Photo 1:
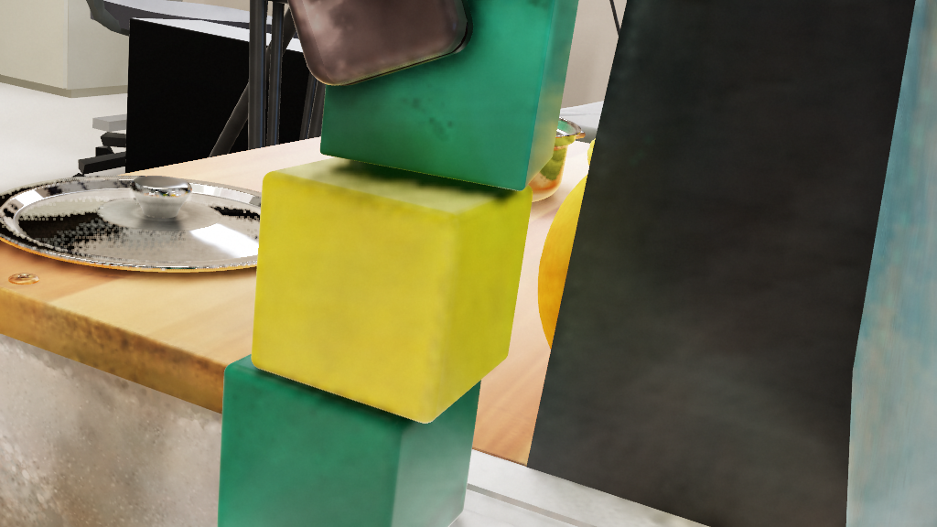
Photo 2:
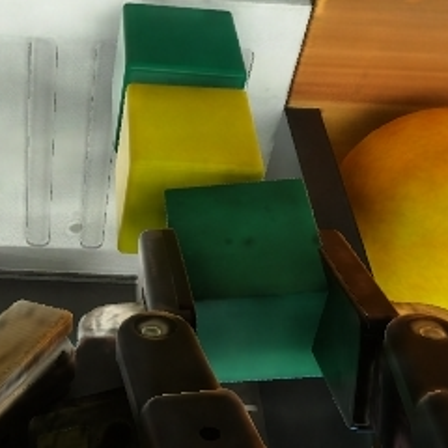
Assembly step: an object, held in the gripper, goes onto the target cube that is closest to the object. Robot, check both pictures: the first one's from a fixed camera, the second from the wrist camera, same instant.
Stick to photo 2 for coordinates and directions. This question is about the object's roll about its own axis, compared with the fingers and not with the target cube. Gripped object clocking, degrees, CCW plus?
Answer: +6.7°
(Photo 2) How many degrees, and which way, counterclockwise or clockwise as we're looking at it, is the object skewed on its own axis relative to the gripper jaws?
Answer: 6.7 degrees counterclockwise
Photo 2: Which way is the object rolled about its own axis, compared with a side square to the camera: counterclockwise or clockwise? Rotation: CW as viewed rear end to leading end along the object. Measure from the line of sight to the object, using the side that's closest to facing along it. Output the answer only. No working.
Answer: clockwise
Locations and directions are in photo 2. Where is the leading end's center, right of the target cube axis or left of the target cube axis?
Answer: right
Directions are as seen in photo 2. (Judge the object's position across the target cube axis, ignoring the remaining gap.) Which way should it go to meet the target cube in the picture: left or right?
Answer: Left
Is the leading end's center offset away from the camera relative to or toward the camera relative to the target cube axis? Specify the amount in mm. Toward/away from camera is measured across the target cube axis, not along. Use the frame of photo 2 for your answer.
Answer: away, 4 mm
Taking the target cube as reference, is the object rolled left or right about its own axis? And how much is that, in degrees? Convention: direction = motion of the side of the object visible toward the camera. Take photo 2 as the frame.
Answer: left, 11.3°
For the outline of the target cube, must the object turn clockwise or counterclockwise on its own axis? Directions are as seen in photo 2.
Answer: clockwise
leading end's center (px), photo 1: (444, 157)
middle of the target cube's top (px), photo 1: (406, 176)
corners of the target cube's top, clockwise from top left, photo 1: (259, 167), (368, 145), (537, 183), (457, 217)
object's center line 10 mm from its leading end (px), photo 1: (453, 90)
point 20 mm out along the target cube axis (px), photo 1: (424, 32)
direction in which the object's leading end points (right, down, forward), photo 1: [-0.14, 0.95, 0.30]
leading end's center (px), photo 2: (233, 227)
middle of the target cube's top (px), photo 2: (187, 217)
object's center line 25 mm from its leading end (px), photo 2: (250, 322)
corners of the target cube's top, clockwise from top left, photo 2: (130, 166), (266, 174), (239, 262), (117, 256)
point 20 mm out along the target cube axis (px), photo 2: (196, 290)
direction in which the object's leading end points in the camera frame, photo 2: [0.01, -0.65, 0.76]
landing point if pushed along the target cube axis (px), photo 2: (232, 222)
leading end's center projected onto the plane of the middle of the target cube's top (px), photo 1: (443, 168)
